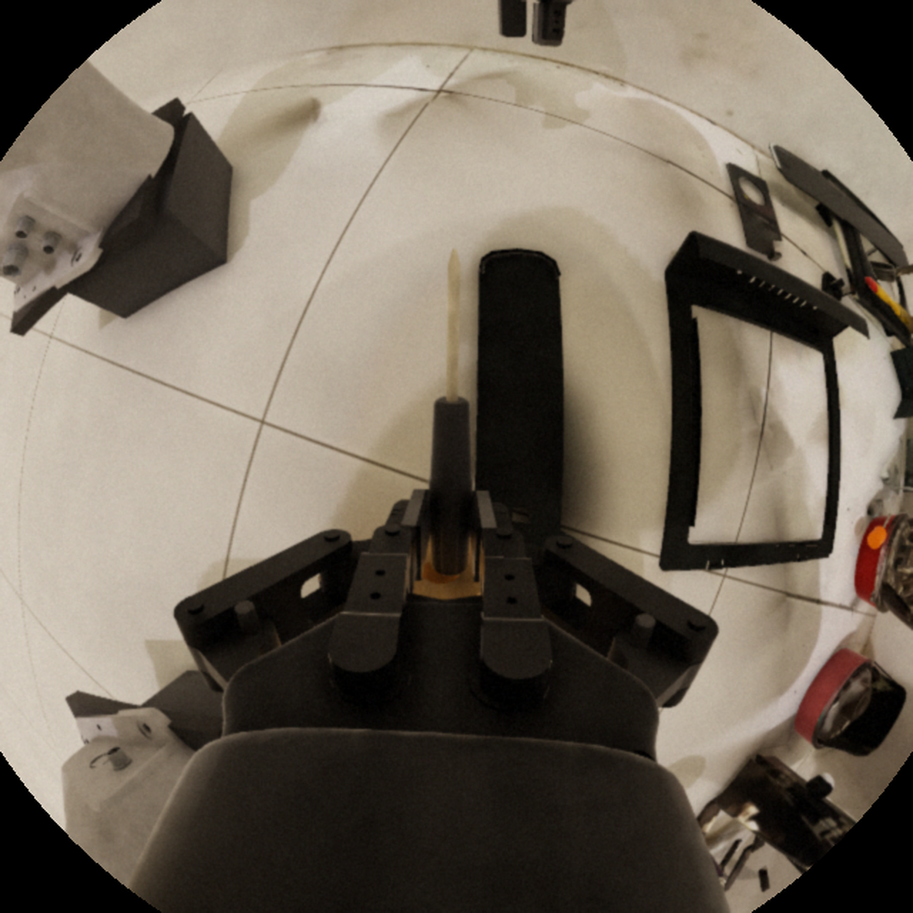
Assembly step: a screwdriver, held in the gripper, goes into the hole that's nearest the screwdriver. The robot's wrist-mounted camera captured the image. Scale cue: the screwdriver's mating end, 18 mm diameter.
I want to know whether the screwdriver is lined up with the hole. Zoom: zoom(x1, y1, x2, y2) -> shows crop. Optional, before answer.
zoom(320, 400, 530, 610)
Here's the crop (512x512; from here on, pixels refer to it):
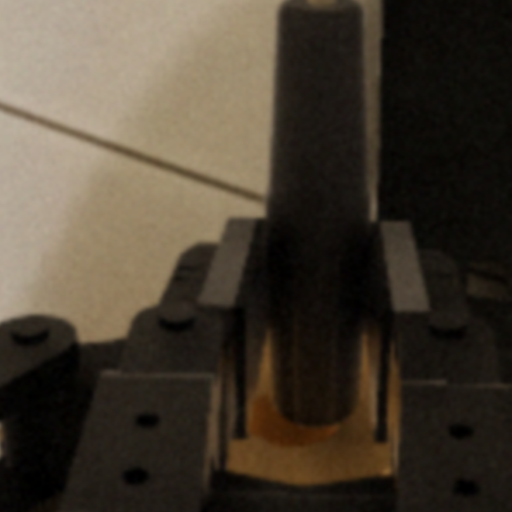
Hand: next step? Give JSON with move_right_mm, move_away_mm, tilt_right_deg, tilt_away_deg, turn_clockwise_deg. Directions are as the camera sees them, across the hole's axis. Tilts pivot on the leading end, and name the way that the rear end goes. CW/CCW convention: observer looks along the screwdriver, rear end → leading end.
{"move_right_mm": -4.6, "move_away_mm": -0.4, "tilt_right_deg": 1, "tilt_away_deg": 7, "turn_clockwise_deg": 0}
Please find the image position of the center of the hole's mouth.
(292, 416)
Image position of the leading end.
(315, 405)
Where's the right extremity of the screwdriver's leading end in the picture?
(357, 405)
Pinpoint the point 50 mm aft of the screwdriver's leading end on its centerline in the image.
(318, 185)
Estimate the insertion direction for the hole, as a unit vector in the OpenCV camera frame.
[-0.04, 0.94, 0.34]
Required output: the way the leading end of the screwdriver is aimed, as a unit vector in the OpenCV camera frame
[-0.02, 0.89, 0.46]
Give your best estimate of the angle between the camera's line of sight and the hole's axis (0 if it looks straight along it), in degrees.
52°
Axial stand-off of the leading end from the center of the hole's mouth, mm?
3 mm
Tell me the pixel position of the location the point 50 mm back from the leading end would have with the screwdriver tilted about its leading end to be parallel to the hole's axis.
(324, 169)
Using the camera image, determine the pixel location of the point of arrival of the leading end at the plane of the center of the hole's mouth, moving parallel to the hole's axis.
(315, 416)
